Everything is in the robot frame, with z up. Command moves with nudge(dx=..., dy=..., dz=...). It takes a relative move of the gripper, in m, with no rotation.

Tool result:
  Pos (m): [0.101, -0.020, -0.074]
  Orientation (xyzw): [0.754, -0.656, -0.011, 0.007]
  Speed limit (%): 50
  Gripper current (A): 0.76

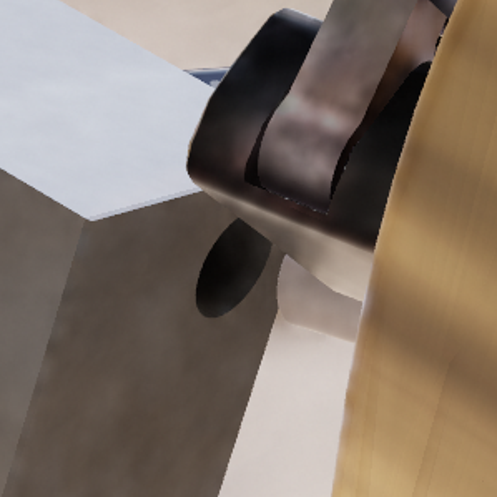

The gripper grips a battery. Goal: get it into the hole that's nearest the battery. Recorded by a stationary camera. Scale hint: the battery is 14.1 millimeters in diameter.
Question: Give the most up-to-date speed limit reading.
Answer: 50%
